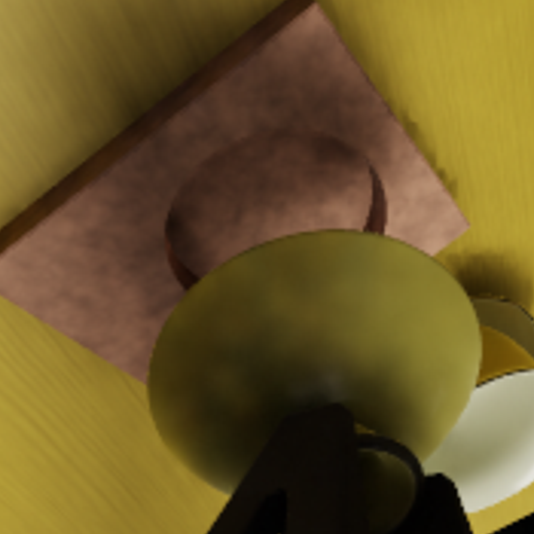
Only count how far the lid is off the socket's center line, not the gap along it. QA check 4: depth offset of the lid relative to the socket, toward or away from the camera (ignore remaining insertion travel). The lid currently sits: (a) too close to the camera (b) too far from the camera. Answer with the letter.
a

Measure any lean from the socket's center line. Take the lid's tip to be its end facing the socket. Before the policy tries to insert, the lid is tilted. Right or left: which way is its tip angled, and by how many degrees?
Right, 5 degrees

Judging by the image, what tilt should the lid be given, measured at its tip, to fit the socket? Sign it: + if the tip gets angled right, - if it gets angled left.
-5°

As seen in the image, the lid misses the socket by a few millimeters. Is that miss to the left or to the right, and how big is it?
To the left, 3.5 mm

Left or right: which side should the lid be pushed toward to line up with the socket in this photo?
right

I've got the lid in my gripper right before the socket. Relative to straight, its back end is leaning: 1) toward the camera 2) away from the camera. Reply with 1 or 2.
1

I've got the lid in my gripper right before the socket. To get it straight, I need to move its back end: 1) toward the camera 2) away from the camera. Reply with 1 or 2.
2
